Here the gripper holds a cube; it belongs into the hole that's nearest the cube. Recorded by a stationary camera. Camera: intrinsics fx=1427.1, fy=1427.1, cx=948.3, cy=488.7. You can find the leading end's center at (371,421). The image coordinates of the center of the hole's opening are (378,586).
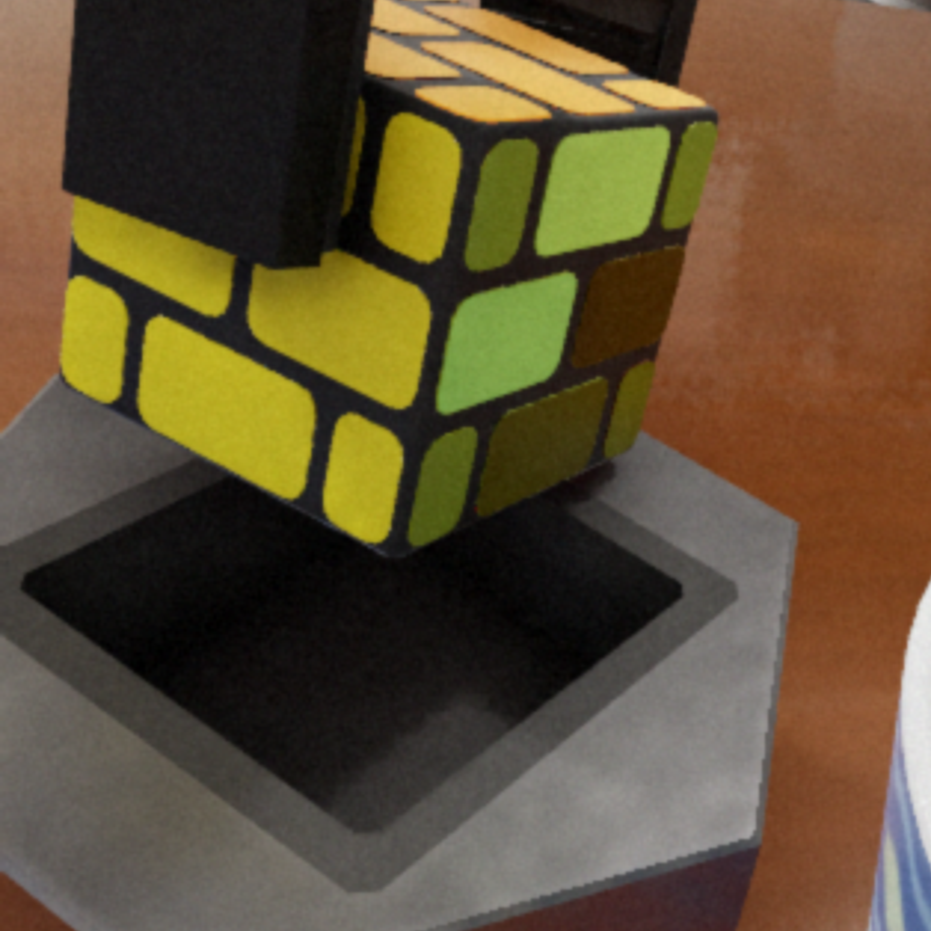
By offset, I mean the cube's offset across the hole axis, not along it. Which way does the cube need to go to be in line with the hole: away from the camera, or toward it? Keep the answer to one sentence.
It needs to go toward the camera.

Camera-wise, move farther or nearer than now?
Nearer

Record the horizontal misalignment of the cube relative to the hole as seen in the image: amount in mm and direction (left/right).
1.5 mm left

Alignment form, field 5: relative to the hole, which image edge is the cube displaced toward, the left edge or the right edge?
Left edge

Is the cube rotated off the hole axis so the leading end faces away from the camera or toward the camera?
toward

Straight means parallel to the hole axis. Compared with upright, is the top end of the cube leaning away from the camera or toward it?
away

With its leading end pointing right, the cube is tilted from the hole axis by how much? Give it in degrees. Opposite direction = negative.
-7

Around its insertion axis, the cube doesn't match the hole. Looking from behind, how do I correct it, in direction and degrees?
Clockwise by 5°

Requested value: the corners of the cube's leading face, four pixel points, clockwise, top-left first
(47,384), (354,313), (639,452), (394,568)

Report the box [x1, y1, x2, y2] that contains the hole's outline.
[8, 400, 691, 842]

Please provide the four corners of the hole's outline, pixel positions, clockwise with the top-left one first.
(8,581), (386,400), (691,590), (366,842)

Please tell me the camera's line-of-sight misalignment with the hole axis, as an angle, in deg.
47

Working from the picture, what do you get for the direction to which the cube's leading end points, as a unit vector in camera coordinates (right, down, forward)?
[-0.32, 0.87, 0.38]

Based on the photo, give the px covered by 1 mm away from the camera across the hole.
5.4

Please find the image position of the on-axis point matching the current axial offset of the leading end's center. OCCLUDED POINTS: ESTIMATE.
(379,544)

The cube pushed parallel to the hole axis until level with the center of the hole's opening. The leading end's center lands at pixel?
(369,461)
